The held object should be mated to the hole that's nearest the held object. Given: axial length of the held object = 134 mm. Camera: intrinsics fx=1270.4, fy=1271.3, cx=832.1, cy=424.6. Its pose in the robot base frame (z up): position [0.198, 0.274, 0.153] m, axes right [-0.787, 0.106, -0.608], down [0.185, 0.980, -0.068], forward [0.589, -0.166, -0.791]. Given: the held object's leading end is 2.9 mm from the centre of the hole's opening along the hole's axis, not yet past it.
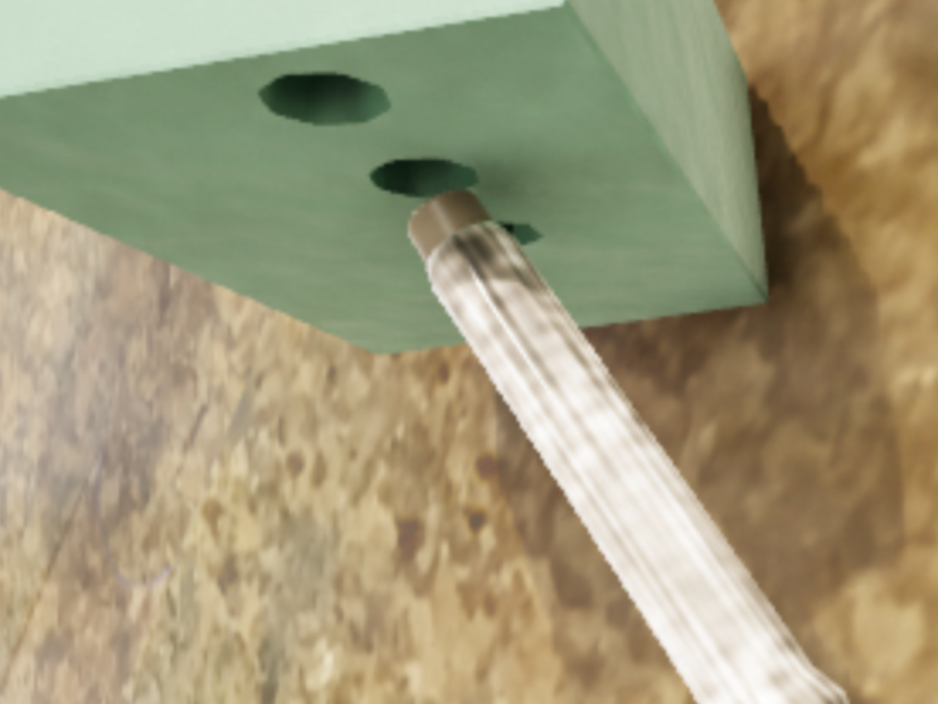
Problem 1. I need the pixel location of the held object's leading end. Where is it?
(437,208)
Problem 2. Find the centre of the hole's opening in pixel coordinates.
(424,178)
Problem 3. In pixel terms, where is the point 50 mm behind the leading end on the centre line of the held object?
(688,583)
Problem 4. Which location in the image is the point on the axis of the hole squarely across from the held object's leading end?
(426,203)
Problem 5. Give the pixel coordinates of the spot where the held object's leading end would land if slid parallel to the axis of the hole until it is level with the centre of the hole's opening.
(436,183)
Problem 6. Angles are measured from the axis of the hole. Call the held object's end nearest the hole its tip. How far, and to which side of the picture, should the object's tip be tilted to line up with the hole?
26° to the right
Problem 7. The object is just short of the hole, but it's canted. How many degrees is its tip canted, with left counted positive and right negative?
+26°
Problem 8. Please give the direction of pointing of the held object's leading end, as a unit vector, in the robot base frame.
[0.42, -0.87, 0.24]
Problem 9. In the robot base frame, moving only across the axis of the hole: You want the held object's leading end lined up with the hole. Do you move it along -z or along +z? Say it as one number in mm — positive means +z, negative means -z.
+2
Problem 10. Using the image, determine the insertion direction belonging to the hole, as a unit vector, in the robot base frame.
[0.00, -1.00, 0.00]
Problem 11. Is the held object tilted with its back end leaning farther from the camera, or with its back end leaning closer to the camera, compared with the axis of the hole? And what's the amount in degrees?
closer, 13°
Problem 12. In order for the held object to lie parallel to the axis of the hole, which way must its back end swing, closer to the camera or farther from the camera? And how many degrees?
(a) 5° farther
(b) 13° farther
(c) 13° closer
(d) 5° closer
b
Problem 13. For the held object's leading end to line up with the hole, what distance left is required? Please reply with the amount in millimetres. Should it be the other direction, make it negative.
+1
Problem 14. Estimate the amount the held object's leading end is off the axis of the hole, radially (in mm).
2 mm
